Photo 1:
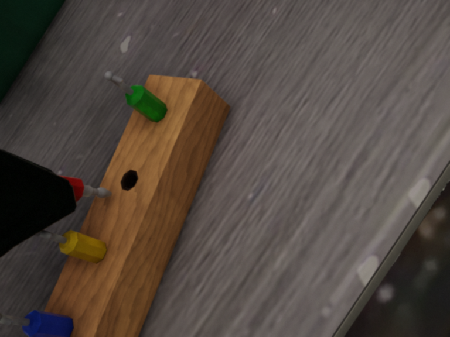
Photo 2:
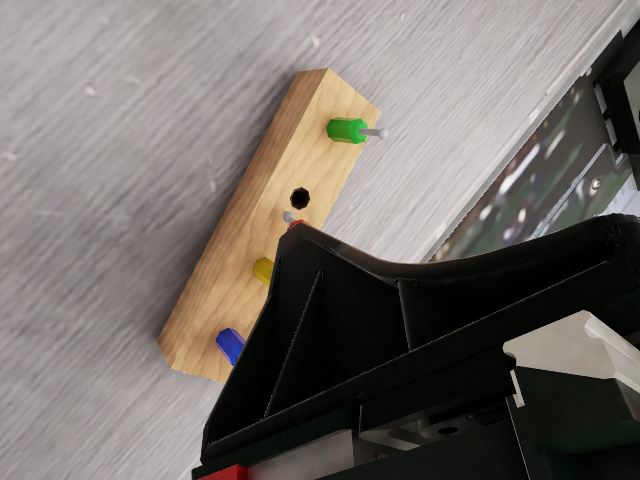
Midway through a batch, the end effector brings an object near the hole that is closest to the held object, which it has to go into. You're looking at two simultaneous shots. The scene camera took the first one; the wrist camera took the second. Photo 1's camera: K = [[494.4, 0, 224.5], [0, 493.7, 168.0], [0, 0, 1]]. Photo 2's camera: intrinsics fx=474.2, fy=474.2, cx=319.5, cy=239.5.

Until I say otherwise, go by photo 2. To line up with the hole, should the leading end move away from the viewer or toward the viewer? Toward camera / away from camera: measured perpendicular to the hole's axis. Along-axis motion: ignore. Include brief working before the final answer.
Photo 2: leading end at (284, 212), hole at (300, 198)
Photo 1: leading end at (110, 193), hole at (129, 180)
Let g be the gap along the axis, d the offset away from photo 2's camera, and s the offset downward in photo 2
s ≈ 7.5 mm
In photo 2 it looks -3.8 mm out along the axis: 0.5 g + 0.87 d - 0.03 s = -3.8
In photo 1 it looks 3.9 mm out along the axis: 0.74 g - 0.65 d - 0.18 s = 3.9
Solving: g = 2.3 mm, d = -5.4 mm
Answer: Away
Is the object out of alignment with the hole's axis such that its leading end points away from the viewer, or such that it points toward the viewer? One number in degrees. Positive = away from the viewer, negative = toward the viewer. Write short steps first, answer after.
Leading end at (284, 212)
10 mm back along its center line: (292, 223)
If it were straight, that would be at (296, 217)
The difference has a component of 1.3 px toward the viewer
At about 2.27 px/mm, that's 1.3 / 2.27 = 0.6 mm
Its tail end leans asin(0.6 / 10) = 3° that way, so its leading end points away from the viewer
Answer: 3
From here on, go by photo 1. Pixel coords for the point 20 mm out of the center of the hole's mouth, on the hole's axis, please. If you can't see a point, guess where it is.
(95, 162)
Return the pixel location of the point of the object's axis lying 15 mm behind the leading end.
(81, 190)
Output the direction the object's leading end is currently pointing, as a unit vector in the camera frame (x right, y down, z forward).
[0.60, 0.14, 0.79]
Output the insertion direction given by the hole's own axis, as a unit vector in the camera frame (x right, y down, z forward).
[0.51, 0.37, 0.78]
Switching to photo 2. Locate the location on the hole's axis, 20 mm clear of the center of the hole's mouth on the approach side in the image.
(325, 207)
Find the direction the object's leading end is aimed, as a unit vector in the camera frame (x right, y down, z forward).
[-0.36, -0.44, 0.82]
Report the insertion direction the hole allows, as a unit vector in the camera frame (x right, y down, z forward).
[-0.51, -0.24, 0.83]
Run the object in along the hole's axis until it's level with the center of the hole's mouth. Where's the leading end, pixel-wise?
(282, 211)
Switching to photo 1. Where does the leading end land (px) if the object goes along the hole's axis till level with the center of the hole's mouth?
(114, 195)
